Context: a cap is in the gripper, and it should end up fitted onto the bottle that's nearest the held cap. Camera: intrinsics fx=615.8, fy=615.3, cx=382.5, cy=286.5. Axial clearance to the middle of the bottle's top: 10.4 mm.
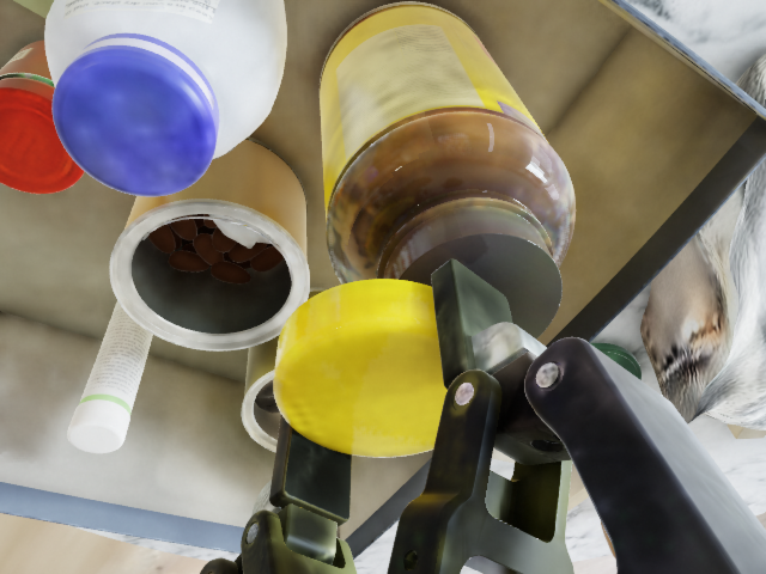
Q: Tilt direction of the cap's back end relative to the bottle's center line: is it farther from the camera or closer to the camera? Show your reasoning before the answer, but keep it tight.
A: Leading end at (382, 355)
10 mm back along its center line: (382, 385)
If it were straight, that would be at (386, 383)
The difference has a component of 1.3 px farther from the camera
At about 2.6 px/mm, that's 1.3 / 2.6 = 0.5 mm
Its back end leans asin(0.5 / 10) = 3° that way, so its leading end points closer to the camera
Answer: Farther
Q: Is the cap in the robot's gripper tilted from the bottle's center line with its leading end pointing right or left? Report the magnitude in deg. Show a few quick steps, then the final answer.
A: Leading end at (382, 355)
10 mm back along its center line: (382, 385)
If it were straight, that would be at (386, 383)
The difference has a component of 3.9 px left
At about 3.87 px/mm, that's 3.9 / 3.87 = 1.0 mm
Its back end leans asin(1.0 / 10) = 6° that way, so its leading end points right
Answer: Right, 6°
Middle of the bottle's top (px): (476, 307)
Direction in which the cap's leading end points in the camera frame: [-0.01, -0.69, 0.72]
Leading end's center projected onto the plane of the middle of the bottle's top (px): (378, 329)
